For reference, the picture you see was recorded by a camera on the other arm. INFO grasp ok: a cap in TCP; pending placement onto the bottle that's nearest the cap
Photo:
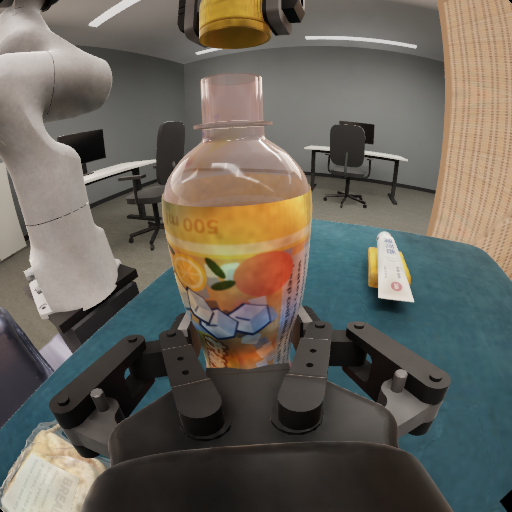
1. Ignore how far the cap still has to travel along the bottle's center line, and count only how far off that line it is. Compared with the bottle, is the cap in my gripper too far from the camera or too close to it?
It's too far from the camera.
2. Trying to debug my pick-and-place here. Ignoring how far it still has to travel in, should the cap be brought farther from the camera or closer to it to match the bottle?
Closer
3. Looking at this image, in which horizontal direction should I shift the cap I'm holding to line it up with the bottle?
To the left.
